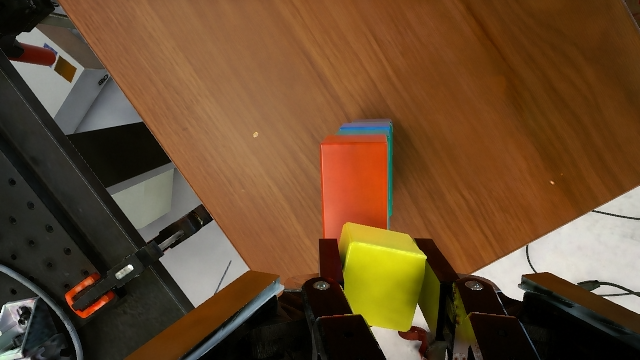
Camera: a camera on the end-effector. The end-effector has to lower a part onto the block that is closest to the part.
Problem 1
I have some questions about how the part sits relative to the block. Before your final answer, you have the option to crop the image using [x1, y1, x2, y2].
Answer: [160, 20, 500, 360]
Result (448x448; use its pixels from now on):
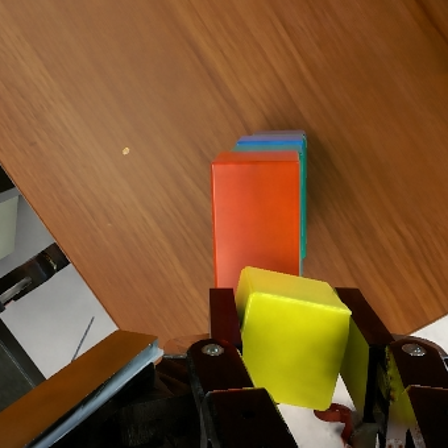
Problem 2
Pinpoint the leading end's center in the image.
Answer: (276, 316)
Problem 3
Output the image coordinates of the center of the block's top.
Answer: (256, 250)
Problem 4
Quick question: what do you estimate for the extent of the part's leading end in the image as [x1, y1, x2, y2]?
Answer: [221, 263, 331, 368]
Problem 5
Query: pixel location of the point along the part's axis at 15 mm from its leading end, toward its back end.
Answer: (283, 333)
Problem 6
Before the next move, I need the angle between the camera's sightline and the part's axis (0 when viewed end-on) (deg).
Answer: 20
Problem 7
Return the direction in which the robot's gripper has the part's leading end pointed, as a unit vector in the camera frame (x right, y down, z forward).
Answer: [-0.02, -0.14, 0.99]
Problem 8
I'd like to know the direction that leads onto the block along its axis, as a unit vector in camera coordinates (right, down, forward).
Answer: [0.13, -0.22, 0.97]
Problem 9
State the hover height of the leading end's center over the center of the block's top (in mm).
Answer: 14
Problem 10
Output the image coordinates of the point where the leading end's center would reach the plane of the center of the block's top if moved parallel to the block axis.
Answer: (276, 300)
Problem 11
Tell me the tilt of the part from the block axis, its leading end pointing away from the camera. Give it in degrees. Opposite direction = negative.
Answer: 6
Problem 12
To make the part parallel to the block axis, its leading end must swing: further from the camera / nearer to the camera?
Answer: nearer
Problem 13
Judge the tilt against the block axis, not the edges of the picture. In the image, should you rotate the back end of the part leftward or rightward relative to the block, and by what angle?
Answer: Leftward, 9°
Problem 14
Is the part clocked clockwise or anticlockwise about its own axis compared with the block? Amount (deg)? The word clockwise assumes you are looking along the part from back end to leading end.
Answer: 15° clockwise
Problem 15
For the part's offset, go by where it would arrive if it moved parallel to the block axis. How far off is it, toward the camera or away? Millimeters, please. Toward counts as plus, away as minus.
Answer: -17 mm
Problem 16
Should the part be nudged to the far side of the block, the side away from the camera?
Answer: No
